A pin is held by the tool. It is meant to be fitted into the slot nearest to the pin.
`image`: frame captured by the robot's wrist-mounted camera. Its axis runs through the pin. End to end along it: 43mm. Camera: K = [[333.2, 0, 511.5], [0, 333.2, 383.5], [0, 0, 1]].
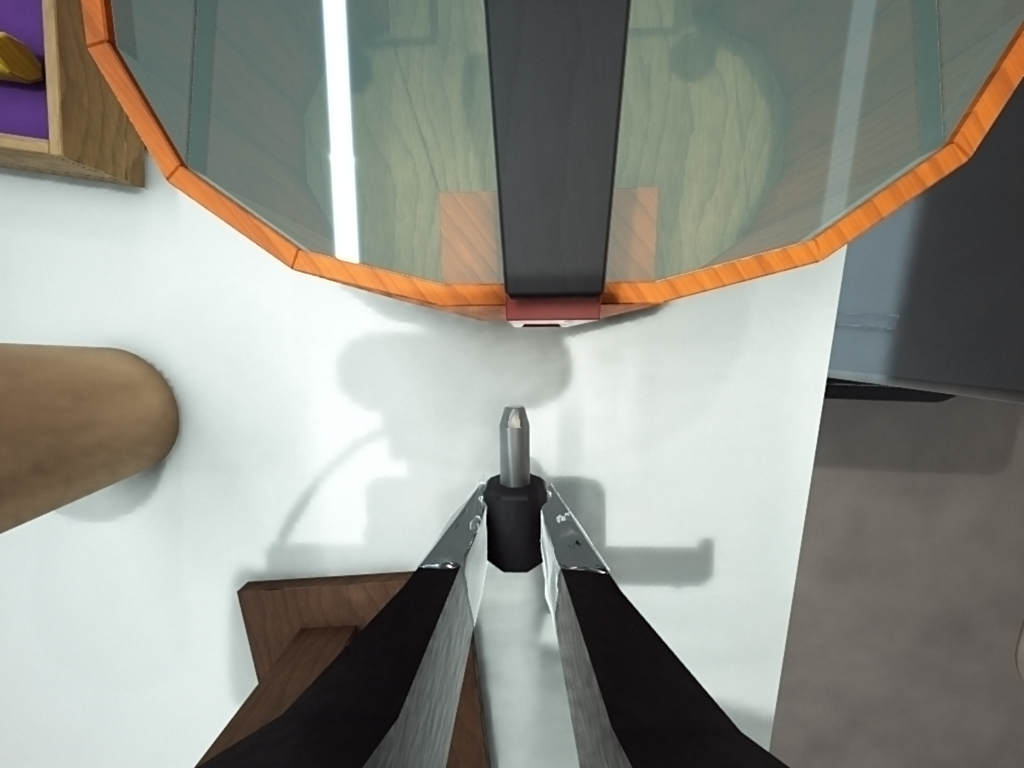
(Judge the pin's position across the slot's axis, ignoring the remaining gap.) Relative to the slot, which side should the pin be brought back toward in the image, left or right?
Right

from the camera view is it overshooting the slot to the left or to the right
to the left
